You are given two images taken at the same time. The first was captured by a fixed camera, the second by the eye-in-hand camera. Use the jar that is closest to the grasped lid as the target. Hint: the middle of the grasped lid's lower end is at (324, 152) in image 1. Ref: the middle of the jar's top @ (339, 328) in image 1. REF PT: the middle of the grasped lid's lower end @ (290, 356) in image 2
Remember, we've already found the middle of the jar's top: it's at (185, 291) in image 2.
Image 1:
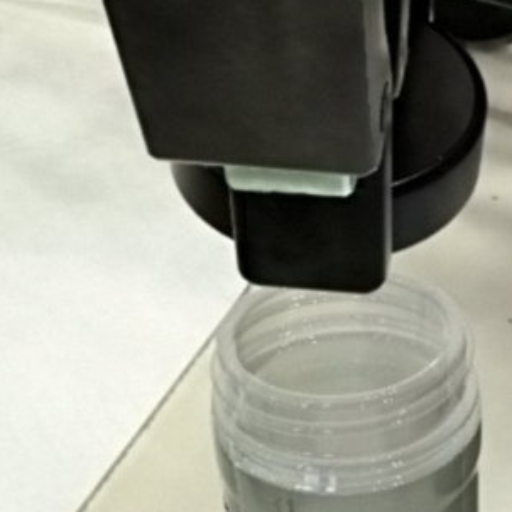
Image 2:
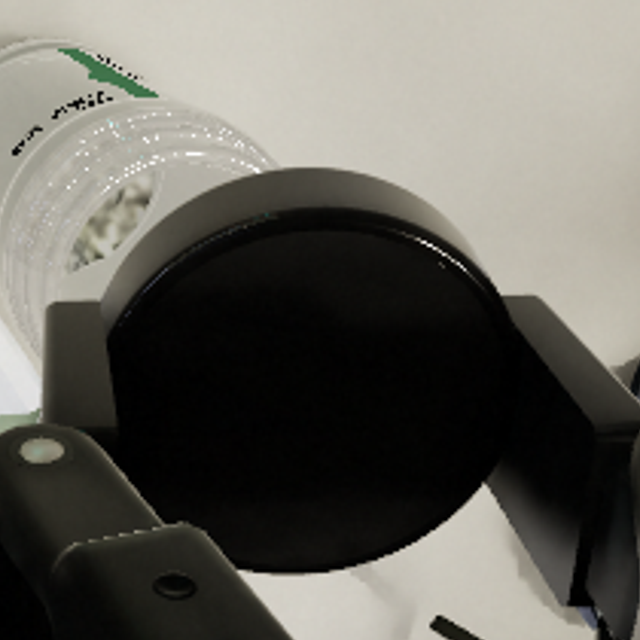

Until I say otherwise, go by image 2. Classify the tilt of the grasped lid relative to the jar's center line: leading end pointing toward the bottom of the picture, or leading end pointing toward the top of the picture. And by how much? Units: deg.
Up, 8 degrees
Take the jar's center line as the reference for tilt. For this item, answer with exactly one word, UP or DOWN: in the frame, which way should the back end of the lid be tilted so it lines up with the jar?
UP
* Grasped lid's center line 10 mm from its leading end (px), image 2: (302, 397)
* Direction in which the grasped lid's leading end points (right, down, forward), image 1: [-0.02, 0.64, 0.77]
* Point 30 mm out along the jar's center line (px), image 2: (258, 362)
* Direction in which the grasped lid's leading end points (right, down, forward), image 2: [0.03, -0.51, 0.86]
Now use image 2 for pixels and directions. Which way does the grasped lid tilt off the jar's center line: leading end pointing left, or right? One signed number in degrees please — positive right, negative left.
13
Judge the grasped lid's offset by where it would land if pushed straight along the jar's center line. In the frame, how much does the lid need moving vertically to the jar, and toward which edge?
1.2 mm, toward the bottom edge
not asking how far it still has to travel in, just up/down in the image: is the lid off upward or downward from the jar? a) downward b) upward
b
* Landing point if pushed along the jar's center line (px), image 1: (336, 316)
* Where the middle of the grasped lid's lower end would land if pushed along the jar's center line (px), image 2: (209, 282)
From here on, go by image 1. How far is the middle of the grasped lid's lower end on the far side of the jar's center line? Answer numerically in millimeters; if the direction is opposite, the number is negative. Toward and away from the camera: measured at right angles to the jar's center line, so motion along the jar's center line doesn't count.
3.7
